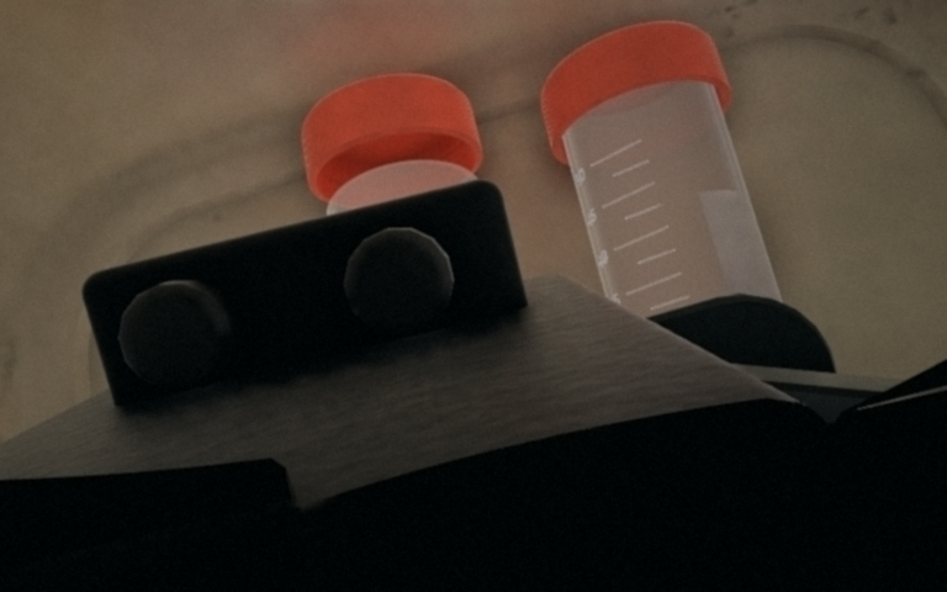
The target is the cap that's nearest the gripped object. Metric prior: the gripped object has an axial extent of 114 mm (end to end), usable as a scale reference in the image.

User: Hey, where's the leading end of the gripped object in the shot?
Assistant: [405, 205]
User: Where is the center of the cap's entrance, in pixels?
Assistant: [397, 173]
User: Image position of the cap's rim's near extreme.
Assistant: [389, 134]
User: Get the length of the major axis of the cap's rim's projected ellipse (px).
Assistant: 162
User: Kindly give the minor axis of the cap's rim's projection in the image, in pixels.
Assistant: 71
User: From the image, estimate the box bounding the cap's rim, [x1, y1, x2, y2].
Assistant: [316, 132, 475, 207]
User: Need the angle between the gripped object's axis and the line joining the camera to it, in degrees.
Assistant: 59.8
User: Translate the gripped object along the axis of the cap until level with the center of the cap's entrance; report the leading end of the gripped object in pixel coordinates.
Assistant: [397, 164]
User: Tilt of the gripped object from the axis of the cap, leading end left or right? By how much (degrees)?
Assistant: 0.1° right
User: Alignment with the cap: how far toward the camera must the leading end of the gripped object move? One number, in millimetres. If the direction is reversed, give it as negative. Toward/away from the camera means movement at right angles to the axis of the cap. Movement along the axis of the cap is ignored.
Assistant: -3.8
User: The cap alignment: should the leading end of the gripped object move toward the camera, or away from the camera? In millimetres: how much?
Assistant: 3.8 mm away
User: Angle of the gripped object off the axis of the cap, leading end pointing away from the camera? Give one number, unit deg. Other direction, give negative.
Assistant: 7.1
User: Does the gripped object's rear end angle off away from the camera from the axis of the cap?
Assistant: No
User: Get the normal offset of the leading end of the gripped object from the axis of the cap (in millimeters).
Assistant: 3.9
